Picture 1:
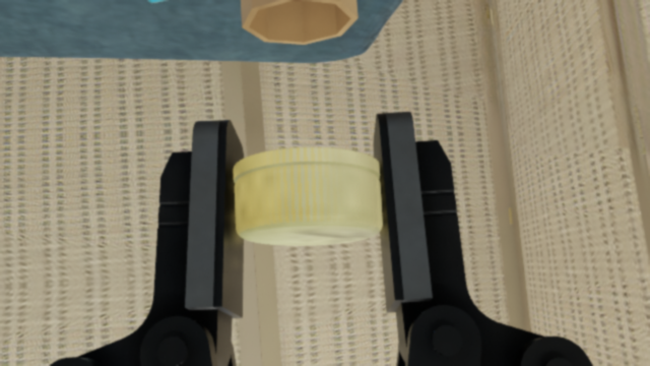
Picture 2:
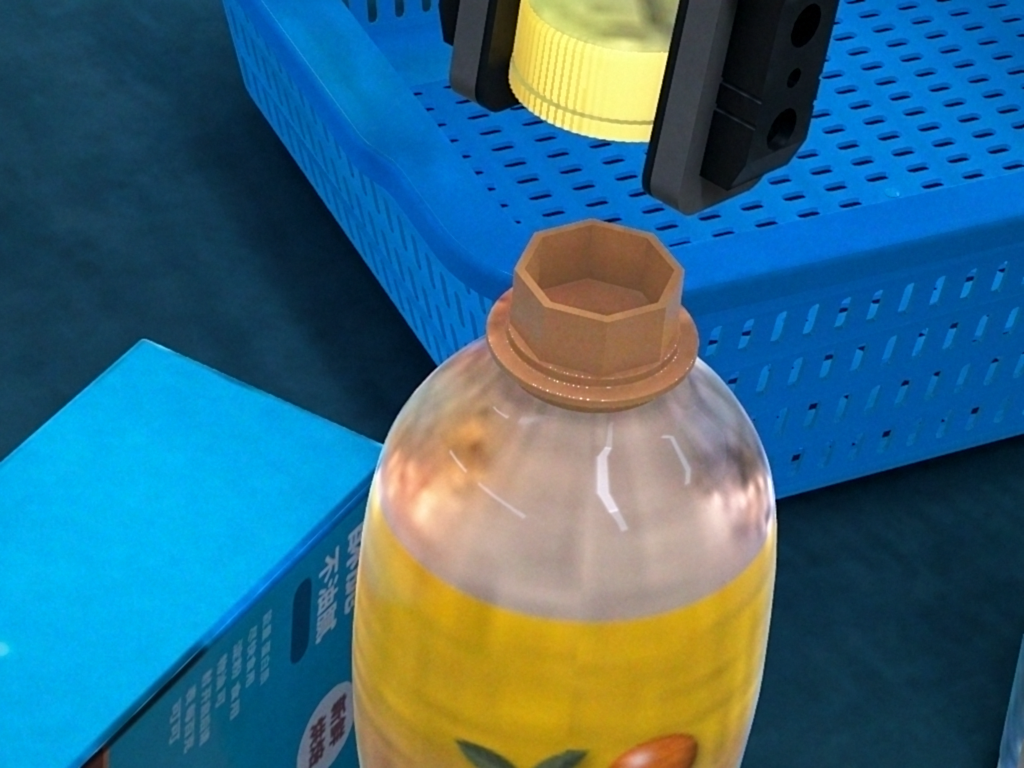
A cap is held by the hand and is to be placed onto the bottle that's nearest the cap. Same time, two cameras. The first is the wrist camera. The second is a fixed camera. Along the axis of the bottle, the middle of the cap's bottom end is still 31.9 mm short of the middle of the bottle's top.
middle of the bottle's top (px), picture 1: (299, 23)
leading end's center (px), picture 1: (307, 168)
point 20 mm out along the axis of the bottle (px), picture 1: (304, 112)
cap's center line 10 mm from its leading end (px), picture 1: (308, 215)
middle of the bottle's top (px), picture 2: (599, 268)
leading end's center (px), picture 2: (615, 88)
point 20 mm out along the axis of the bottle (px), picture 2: (610, 157)
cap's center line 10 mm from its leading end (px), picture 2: (623, 26)
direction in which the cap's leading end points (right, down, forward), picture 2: [-0.10, 0.83, 0.55]
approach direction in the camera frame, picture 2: [-0.06, 0.78, 0.62]
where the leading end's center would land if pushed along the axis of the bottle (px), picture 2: (598, 268)
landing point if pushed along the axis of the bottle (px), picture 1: (298, 23)
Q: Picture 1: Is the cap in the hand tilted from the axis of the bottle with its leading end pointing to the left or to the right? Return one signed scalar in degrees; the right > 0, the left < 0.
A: 1.7
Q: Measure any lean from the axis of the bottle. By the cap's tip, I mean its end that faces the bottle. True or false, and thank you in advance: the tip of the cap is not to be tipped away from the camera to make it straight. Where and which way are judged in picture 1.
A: True
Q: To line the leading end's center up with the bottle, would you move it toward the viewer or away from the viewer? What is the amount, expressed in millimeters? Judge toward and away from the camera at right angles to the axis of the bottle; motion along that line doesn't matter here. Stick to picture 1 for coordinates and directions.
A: toward, 0.1 mm
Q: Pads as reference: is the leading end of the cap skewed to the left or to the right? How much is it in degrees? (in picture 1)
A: right, 0.6°
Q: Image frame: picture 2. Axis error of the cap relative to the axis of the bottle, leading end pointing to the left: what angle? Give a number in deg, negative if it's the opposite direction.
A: 2.1
